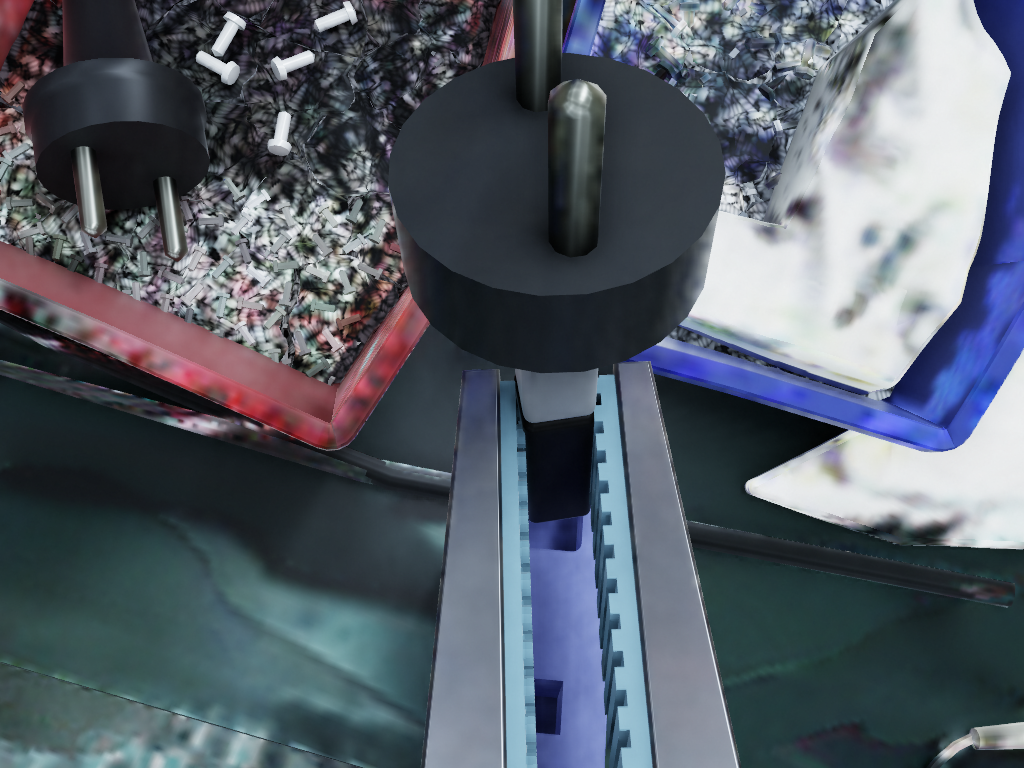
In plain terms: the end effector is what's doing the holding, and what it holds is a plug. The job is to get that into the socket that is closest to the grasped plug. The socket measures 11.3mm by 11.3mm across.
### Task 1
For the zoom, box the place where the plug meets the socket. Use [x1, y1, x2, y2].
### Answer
[420, 370, 700, 650]
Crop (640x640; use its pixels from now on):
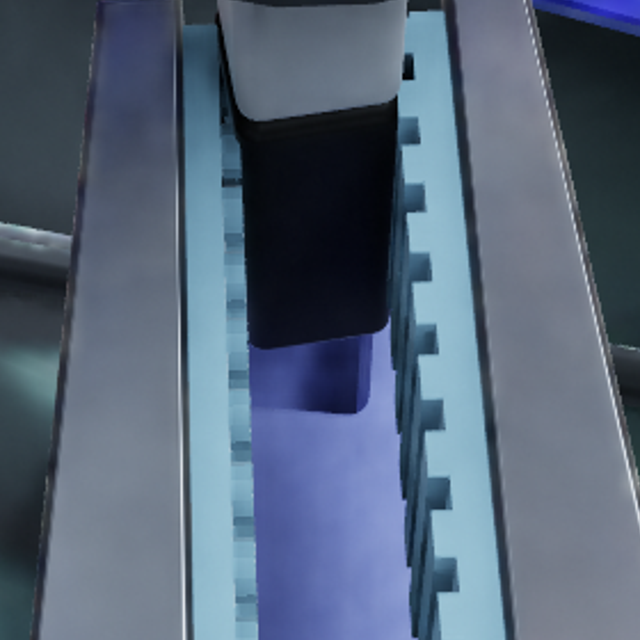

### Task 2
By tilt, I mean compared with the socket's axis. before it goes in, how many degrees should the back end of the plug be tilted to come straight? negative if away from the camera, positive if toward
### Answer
+4°

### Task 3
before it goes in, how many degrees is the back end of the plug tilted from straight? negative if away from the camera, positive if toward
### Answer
-4°

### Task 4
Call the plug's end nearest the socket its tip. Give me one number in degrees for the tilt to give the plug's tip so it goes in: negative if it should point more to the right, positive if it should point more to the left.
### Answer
+5°

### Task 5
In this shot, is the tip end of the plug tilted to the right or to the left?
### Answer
It's tilted to the right.

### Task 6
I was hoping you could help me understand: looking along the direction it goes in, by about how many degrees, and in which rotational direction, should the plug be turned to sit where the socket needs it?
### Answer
13° clockwise

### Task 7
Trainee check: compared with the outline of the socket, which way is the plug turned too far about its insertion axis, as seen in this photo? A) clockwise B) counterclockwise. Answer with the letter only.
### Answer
B

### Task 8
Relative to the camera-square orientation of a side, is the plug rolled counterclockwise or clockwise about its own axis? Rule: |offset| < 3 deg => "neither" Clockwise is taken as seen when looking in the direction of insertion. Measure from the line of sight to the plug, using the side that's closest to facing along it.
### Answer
Counterclockwise

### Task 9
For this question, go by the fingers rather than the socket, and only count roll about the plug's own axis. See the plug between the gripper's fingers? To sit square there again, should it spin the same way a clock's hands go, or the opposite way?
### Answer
It should spin the same way as a clock's hands, by 7°.

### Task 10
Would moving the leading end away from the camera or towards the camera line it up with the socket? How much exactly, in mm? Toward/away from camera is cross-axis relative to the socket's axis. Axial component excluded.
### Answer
Away, 3.0 mm

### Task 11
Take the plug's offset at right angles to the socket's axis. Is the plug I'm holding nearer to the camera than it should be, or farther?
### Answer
It's nearer than it should be.
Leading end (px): [307, 283]
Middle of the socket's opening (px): [295, 335]
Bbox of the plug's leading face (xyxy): [224, 209, 393, 359]
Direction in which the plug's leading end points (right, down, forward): [0.03, 0.55, 0.83]
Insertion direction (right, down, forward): [-0.04, 0.47, 0.88]
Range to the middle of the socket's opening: 17.3 cm
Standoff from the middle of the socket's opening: 17.4 mm
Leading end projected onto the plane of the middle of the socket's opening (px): [290, 374]
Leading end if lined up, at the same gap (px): [312, 241]
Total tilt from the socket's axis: 6 deg
